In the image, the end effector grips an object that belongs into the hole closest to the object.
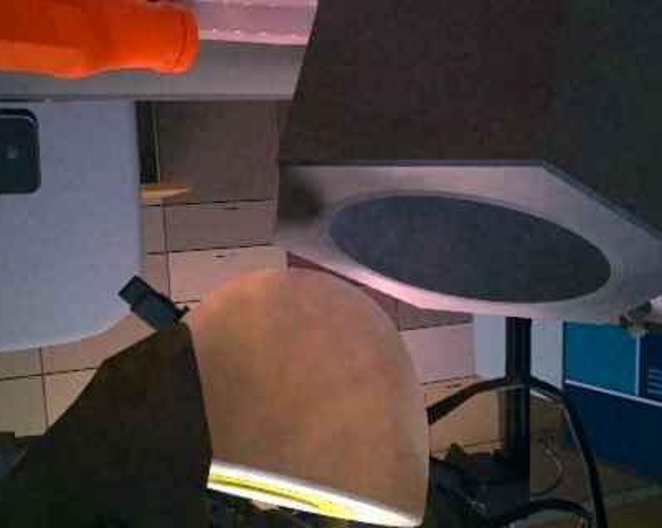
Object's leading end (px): [316, 279]
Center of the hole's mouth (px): [464, 257]
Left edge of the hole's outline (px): [327, 228]
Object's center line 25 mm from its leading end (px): [272, 460]
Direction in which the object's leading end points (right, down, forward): [0.21, -0.91, 0.37]
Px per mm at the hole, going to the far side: 2.5
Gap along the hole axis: 8.1 mm
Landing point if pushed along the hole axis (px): [329, 225]
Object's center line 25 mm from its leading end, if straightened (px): [272, 461]
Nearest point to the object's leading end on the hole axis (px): [454, 311]

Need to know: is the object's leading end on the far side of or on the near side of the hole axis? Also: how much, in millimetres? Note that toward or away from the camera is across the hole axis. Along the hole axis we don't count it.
Near side, 1.3 mm

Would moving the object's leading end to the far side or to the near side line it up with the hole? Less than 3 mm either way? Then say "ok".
ok

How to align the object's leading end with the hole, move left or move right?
Right

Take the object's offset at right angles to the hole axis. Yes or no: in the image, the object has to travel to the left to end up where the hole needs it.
No

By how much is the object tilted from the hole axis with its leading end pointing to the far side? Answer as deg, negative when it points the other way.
4
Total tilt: 4 degrees
